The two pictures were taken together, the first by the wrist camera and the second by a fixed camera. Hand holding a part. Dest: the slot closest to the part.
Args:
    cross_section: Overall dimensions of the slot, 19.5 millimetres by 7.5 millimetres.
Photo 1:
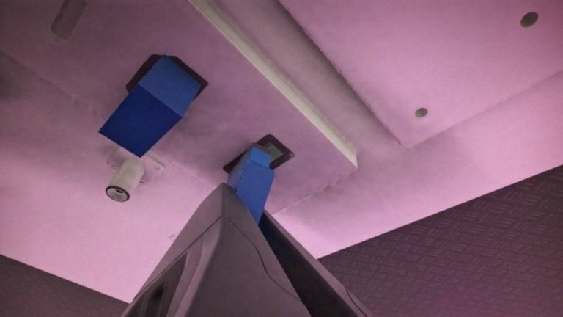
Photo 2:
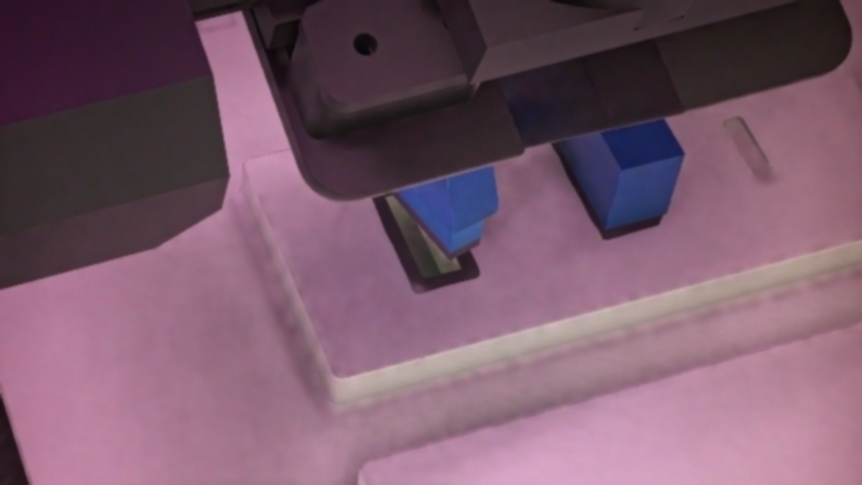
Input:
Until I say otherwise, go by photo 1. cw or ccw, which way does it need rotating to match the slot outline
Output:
cw
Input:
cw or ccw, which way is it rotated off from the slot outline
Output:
ccw
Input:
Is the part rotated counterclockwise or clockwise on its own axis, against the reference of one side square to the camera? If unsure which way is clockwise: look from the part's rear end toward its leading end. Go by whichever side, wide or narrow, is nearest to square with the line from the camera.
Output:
Clockwise
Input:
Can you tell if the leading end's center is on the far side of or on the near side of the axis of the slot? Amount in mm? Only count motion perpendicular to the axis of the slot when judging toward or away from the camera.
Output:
0 mm
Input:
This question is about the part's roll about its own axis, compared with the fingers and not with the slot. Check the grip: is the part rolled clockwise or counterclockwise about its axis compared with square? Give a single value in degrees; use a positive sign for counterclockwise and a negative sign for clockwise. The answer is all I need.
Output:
13
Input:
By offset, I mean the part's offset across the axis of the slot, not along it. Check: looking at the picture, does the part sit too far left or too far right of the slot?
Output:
Too far left
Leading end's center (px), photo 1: [249, 163]
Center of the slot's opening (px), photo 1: [257, 162]
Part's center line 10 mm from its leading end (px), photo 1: [244, 184]
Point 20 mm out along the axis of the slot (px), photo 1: [248, 208]
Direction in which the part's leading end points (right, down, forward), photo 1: [0.06, -0.68, 0.73]
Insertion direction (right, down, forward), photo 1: [0.07, -0.67, 0.74]
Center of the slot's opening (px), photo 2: [422, 230]
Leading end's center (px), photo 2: [433, 216]
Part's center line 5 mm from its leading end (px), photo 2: [436, 198]
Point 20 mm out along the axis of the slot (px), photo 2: [433, 156]
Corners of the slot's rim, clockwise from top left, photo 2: [383, 194], [422, 184], [463, 268], [422, 279]
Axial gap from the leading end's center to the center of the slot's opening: 1 mm
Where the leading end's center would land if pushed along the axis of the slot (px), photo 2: [432, 222]
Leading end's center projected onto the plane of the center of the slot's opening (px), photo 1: [249, 160]
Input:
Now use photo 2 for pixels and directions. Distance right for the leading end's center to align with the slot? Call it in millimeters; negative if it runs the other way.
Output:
-1
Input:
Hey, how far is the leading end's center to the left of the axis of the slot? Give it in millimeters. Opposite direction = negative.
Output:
-1
